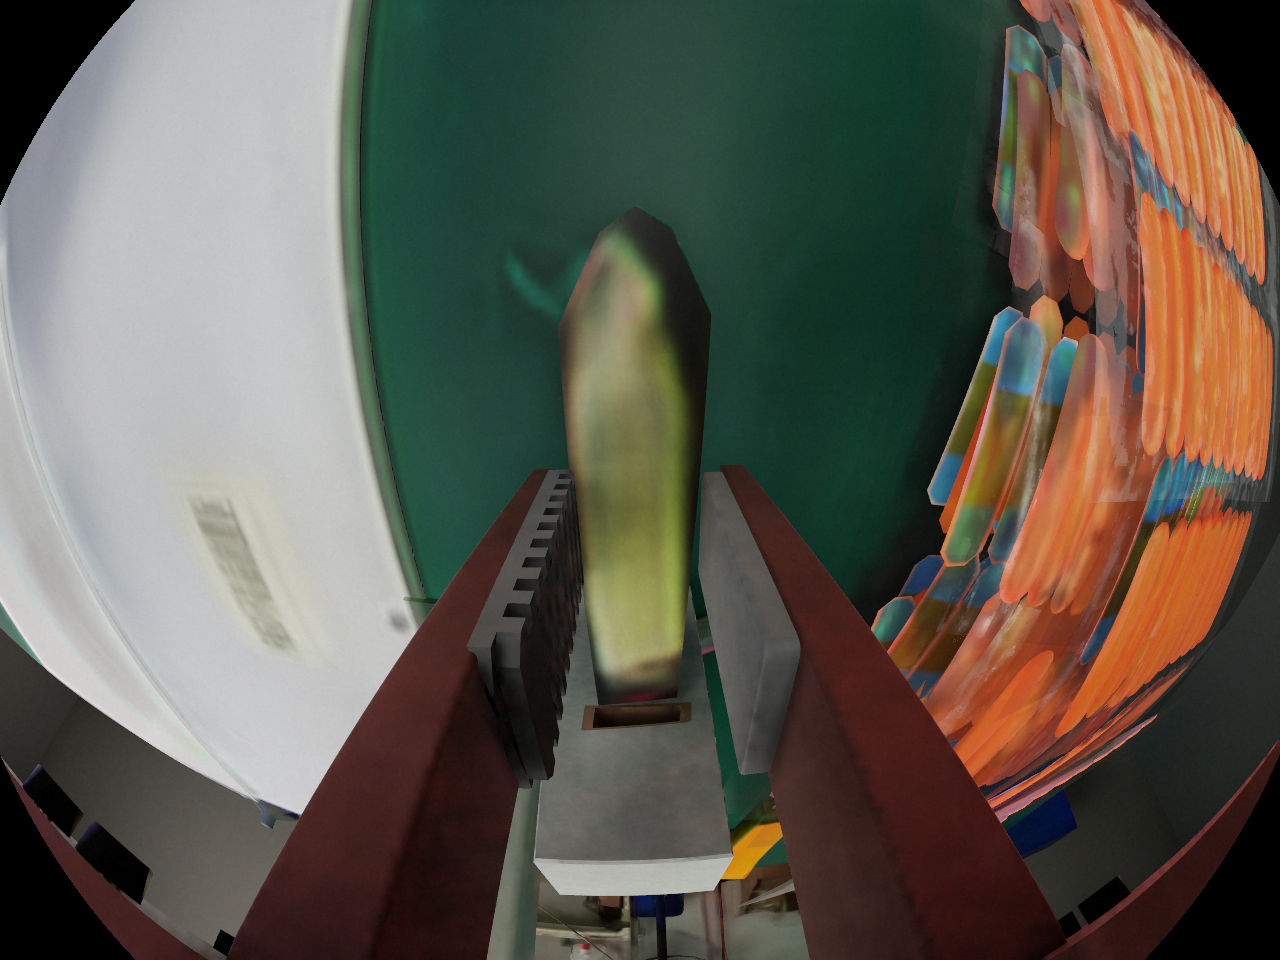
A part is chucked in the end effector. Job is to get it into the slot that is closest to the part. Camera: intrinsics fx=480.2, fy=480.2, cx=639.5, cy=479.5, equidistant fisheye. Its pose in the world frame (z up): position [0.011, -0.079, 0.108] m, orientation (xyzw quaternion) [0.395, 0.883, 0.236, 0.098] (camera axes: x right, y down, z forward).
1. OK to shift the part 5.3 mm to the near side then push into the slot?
Yes. It's already straight, so go ahead.
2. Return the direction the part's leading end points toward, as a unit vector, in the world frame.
[0.73, 0.68, -0.02]
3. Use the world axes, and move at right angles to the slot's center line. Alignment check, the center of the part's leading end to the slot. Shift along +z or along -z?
+z
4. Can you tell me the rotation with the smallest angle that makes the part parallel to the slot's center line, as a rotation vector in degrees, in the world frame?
[1, -1, 0]
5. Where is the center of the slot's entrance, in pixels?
(637, 717)
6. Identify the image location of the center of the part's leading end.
(638, 696)
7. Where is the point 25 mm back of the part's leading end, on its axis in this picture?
(636, 624)
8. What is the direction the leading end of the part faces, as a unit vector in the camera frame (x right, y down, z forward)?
[0.01, 0.86, 0.51]
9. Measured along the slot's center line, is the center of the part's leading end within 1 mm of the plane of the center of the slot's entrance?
Yes
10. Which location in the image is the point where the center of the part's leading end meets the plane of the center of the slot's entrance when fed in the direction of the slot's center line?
(638, 697)
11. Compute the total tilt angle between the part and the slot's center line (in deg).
1
